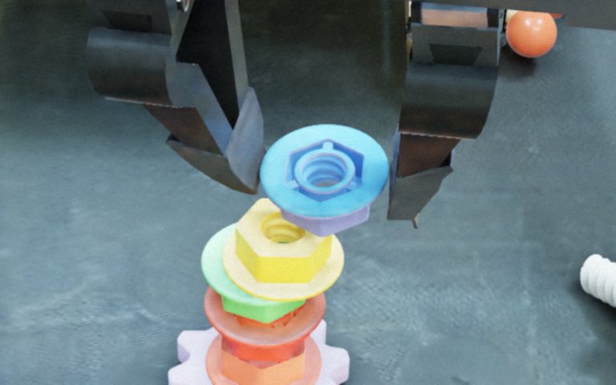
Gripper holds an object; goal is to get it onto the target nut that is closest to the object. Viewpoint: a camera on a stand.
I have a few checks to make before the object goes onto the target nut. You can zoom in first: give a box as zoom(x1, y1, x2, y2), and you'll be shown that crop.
zoom(160, 20, 510, 370)
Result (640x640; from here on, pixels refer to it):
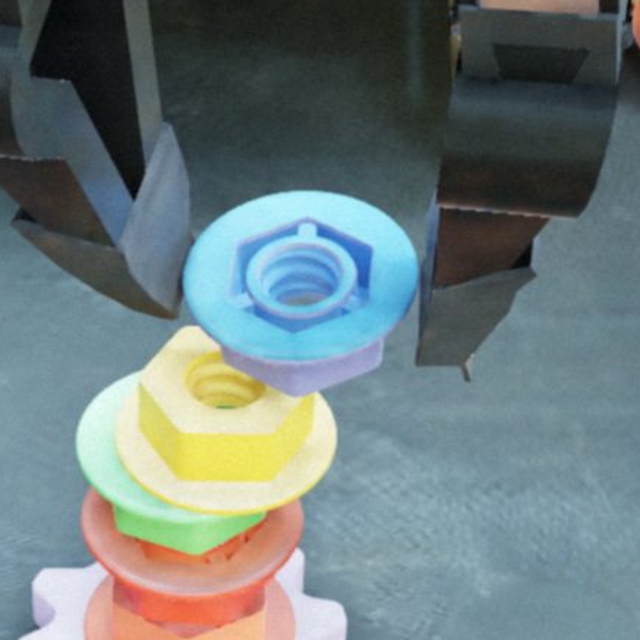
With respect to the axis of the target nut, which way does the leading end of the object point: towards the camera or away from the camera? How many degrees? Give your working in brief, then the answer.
Leading end at (304, 330)
10 mm back along its center line: (301, 284)
If it were straight, that would be at (307, 279)
The difference has a component of 4.2 px towards the camera
At about 4.45 px/mm, that's 4.2 / 4.45 = 0.9 mm
Its back end leans asin(0.9 / 10) = 5° that way, so its leading end points away from the camera
=> away, 5°
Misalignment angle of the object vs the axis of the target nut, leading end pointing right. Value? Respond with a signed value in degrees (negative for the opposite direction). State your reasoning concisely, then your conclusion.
Leading end at (304, 330)
10 mm back along its center line: (301, 284)
If it were straight, that would be at (307, 279)
The difference has a component of 5.9 px left
At about 6.79 px/mm, that's 5.9 / 6.79 = 0.9 mm
Its back end leans asin(0.9 / 10) = 5° that way, so its leading end points right
=> 5
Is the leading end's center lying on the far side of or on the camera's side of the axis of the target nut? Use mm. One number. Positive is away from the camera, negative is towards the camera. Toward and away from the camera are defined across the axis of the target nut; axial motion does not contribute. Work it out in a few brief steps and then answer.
Leading end at (304, 330), target nut at (227, 378)
Gap along the axis ≈ 9.1 mm
Pushed straight on, it lands at (302, 374)
Its miss has a component of 6.1 px away from the camera
Scale that way ≈ 4.49 px/mm
Offset = 6.1 / 4.49 = 1.4 mm
=> 1.4
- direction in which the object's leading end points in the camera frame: [0.06, 0.68, 0.73]
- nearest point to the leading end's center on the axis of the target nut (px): (228, 333)
